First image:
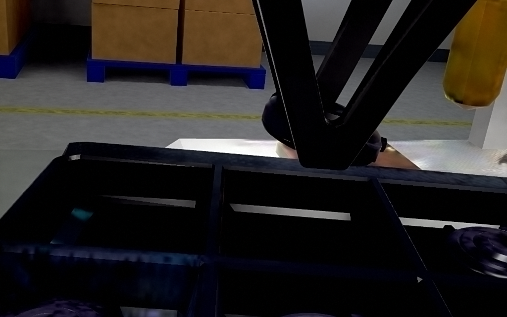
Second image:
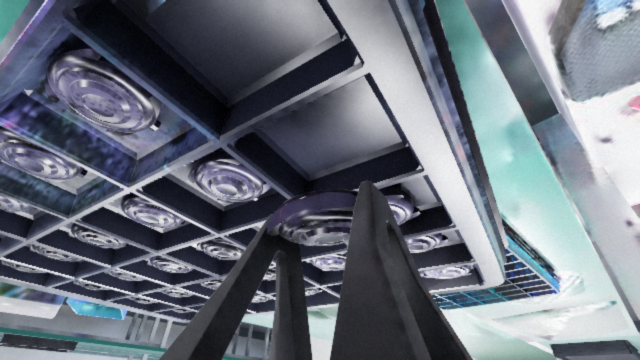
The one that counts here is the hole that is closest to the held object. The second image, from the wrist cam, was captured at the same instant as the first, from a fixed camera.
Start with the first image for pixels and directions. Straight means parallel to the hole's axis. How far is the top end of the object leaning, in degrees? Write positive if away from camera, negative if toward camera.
+2.6°

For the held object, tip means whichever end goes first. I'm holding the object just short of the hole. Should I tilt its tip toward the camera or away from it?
Away from the camera.

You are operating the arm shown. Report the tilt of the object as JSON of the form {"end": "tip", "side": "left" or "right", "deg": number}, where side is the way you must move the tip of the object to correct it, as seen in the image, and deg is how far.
{"end": "tip", "side": "right", "deg": 11.2}

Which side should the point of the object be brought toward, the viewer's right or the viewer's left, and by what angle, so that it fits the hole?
The viewer's right, 11.2°

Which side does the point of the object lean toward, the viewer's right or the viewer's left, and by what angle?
The viewer's left, 11.2°
